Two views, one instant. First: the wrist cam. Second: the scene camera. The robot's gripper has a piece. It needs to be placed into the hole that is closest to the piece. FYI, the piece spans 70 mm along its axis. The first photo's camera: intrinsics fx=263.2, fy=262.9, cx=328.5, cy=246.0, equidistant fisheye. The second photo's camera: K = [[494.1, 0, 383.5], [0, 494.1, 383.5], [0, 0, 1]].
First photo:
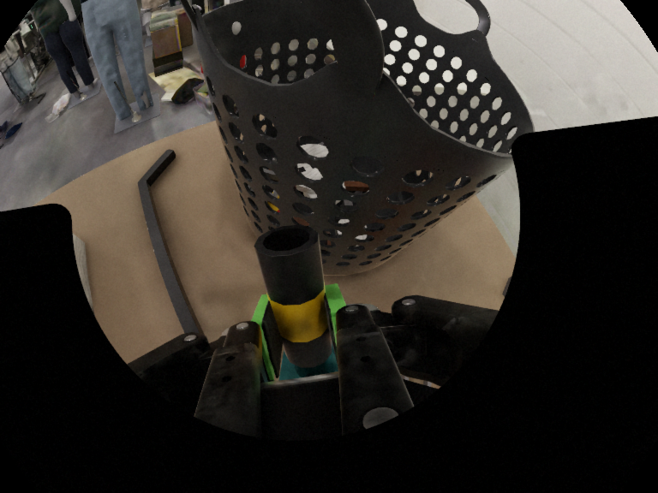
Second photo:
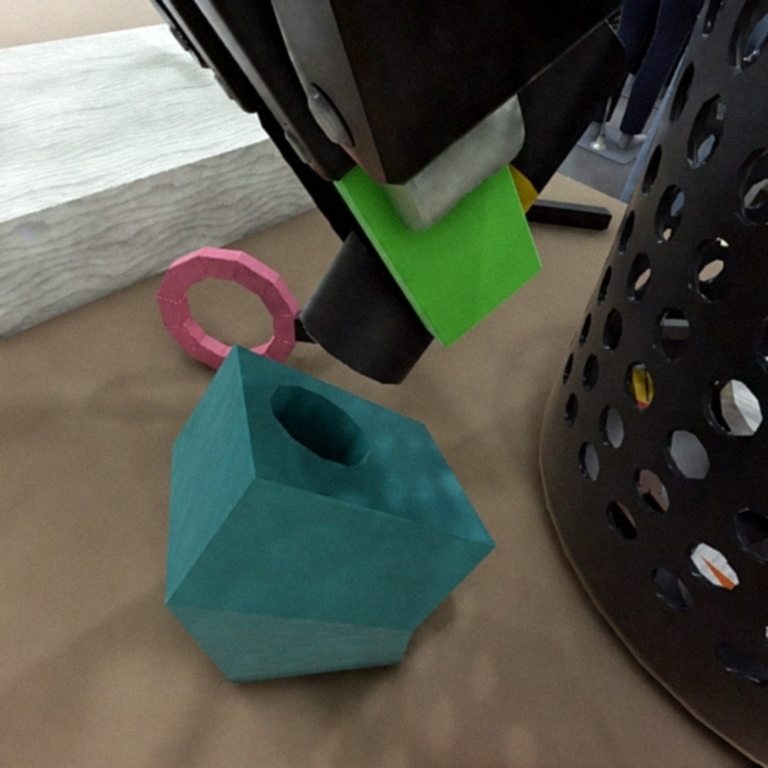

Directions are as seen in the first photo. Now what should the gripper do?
Move the piece 3 mm right and 3 mm to the far side. Then push it straight in.
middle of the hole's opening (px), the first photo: (316, 363)
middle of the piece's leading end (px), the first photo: (308, 349)
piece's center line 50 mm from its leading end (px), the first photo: (293, 278)
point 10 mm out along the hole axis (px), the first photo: (314, 353)
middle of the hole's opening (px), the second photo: (321, 423)
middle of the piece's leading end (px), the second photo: (352, 347)
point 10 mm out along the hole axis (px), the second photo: (345, 390)
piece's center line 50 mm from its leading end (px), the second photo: (494, 137)
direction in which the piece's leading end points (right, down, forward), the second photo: [-0.56, 0.77, 0.30]
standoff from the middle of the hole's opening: 19 mm
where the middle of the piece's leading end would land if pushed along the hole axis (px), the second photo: (306, 412)
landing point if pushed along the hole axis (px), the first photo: (312, 368)
